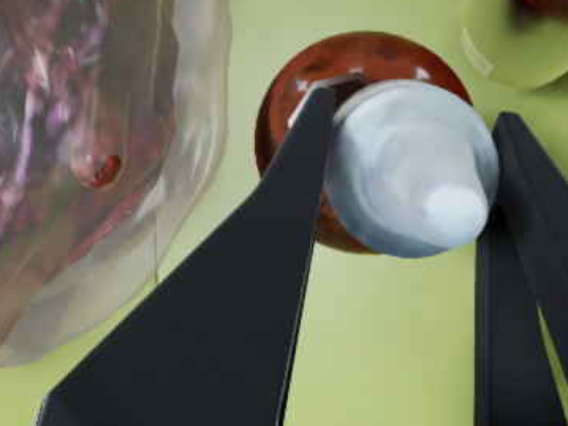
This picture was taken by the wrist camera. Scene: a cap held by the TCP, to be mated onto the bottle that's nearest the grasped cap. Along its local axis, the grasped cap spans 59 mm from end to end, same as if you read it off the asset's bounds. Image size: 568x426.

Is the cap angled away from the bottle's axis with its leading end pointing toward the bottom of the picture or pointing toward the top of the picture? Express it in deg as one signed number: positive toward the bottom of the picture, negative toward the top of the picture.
-9
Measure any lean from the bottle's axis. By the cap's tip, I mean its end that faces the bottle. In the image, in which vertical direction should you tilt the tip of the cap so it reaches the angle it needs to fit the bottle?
Down
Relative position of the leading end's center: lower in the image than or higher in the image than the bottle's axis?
lower
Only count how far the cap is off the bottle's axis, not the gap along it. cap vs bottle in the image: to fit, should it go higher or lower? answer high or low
high
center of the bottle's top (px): x=348, y=131
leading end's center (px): x=400, y=159
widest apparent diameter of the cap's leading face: 160 px
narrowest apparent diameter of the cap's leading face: 157 px
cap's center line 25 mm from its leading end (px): x=418, y=178
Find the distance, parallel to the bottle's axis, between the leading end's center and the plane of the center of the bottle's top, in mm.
Hard to tell from nearly end-on: roughly 3 to 19 mm. A side view would settle it.
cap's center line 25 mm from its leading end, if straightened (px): x=389, y=151
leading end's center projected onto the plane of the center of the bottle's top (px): x=402, y=160
